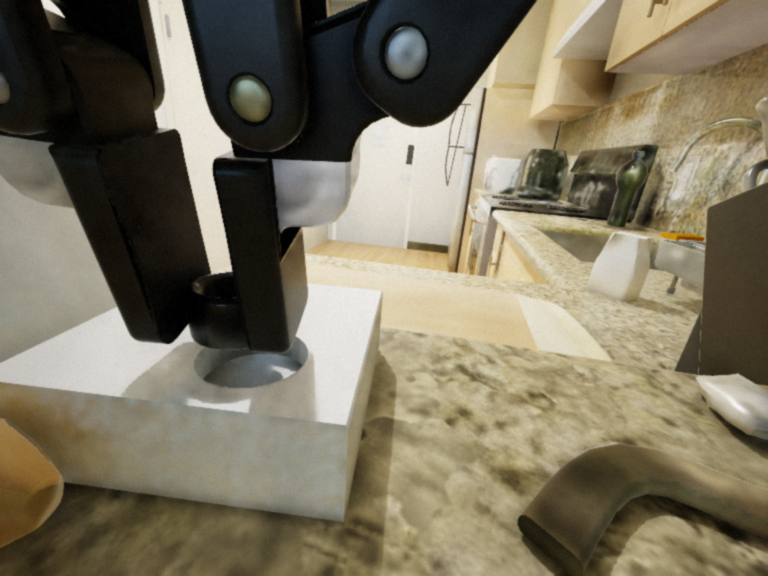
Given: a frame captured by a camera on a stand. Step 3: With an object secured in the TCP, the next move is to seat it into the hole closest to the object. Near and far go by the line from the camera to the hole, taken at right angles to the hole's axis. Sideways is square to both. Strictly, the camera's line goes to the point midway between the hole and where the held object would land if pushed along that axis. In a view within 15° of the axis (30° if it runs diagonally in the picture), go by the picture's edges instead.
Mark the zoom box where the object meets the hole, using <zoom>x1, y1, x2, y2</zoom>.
<zoom>110, 200, 360, 450</zoom>
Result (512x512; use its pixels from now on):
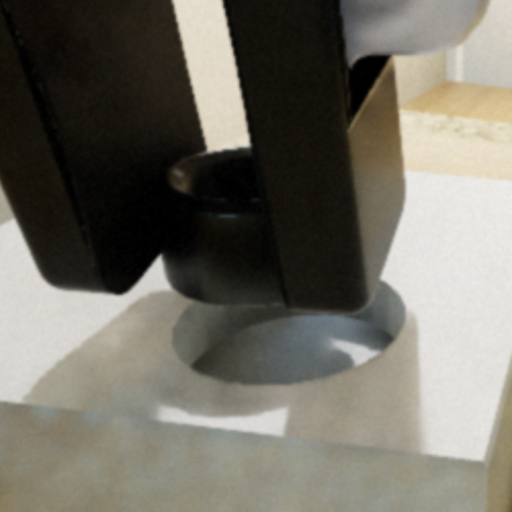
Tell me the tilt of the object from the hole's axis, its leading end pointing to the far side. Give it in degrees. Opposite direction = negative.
0.3
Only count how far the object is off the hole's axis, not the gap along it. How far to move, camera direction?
7 mm toward the camera.
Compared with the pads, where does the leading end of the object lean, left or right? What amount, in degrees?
0.1 degrees left
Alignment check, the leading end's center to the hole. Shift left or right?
Right
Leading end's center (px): (264, 264)
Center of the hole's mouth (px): (295, 317)
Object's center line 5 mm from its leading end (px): (260, 225)
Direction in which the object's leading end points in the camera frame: [-0.08, 0.93, 0.36]
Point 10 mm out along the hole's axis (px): (288, 235)
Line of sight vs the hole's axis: 58.4 degrees
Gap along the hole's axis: 3 mm
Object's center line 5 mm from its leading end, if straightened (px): (260, 225)
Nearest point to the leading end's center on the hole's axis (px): (293, 291)
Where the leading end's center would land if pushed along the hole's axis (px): (266, 289)
